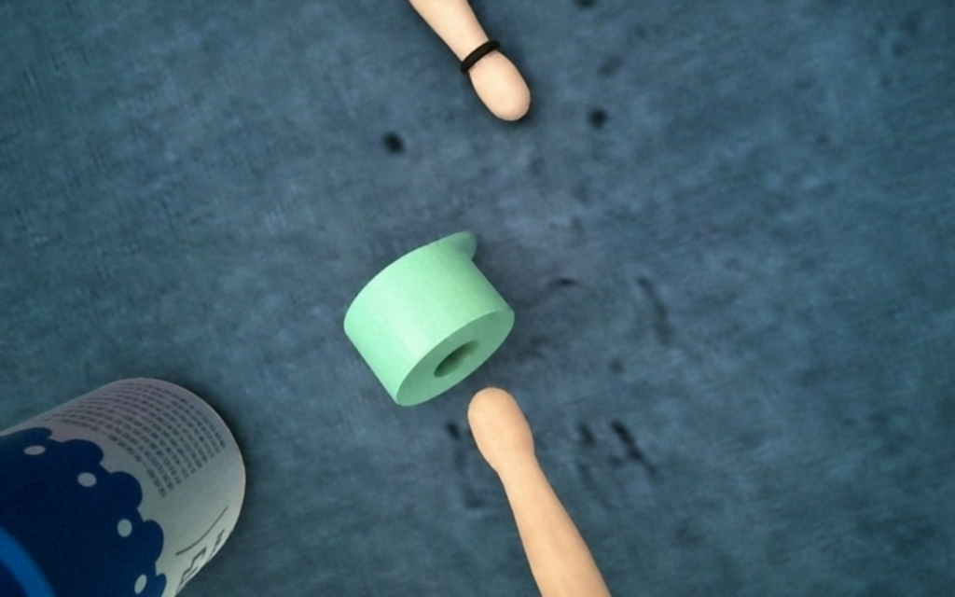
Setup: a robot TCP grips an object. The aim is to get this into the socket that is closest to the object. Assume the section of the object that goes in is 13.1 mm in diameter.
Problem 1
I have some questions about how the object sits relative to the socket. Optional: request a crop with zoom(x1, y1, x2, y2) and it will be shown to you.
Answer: zoom(400, 270, 700, 570)
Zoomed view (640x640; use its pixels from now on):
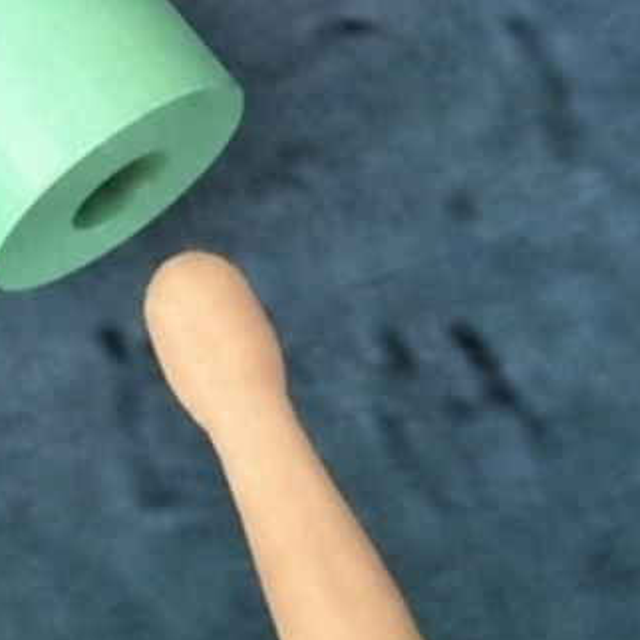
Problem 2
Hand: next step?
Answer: Swing the object's rear end 13.3 degrees right and 9.1 degrees to the near side, pivoting on its leading end. Shift the object 2.7 mm to the far side. Then slide it straight in.
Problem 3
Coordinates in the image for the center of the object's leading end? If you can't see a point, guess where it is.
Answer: (176, 257)
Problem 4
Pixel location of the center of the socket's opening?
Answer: (120, 190)
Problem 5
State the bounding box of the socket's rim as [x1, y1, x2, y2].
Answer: [71, 151, 169, 230]
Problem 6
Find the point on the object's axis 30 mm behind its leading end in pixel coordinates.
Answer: (288, 505)
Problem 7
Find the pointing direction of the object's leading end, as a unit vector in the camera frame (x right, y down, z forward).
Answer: [-0.41, -0.89, 0.20]
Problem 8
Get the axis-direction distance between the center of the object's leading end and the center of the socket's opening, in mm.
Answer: 11.2 mm
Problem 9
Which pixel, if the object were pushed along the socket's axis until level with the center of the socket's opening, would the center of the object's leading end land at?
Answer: (119, 183)
